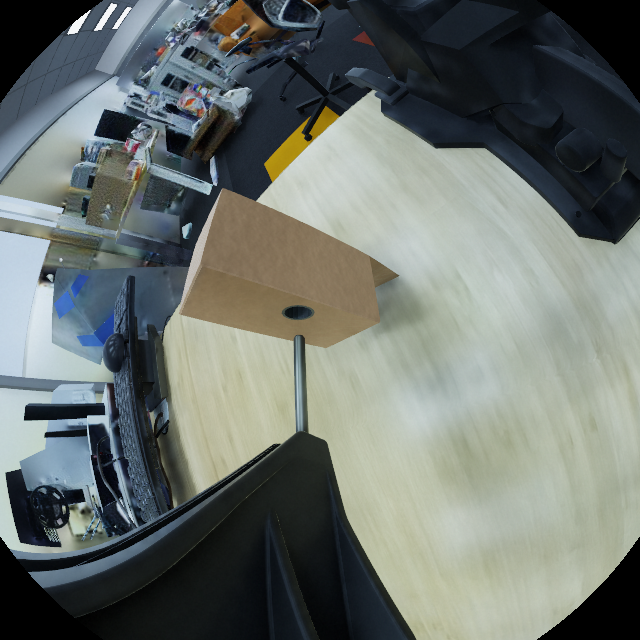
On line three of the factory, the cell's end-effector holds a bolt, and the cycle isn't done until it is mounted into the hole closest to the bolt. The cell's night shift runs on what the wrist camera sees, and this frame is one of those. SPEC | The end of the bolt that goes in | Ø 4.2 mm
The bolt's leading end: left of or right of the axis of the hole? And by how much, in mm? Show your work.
Leading end at (299, 336), hole at (298, 313)
Gap along the axis ≈ 8.0 mm
Pushed straight in, it lands at (298, 316)
Its miss has a component of 0.8 px right
Scale that way ≈ 2.65 px/mm
Offset = 0.8 / 2.65 = 0.3 mm
So: right, 0.3 mm

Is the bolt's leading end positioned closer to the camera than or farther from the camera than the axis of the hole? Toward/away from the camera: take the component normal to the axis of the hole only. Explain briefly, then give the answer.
Leading end at (299, 336), hole at (298, 313)
Gap along the axis ≈ 8.0 mm
Pushed straight in, it lands at (298, 316)
Its miss has a component of 3.8 px farther from the camera
Scale that way ≈ 1.19 px/mm
Offset = 3.8 / 1.19 = 3.2 mm
So: farther

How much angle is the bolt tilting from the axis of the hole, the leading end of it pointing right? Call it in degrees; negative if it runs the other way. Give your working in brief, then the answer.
Leading end at (299, 336)
30 mm back along its center line: (301, 418)
If it were straight, that would be at (300, 418)
The difference has a component of 1.0 px right
At about 2.98 px/mm, that's 1.0 / 2.98 = 0.3 mm
Its tail end leans asin(0.3 / 30) = 1° that way, so its leading end points left
So: -1

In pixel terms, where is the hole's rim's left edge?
(284, 313)

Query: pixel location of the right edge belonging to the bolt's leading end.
(304, 336)

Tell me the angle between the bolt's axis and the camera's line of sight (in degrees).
67 deg

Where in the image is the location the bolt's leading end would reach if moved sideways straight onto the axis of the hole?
(298, 332)
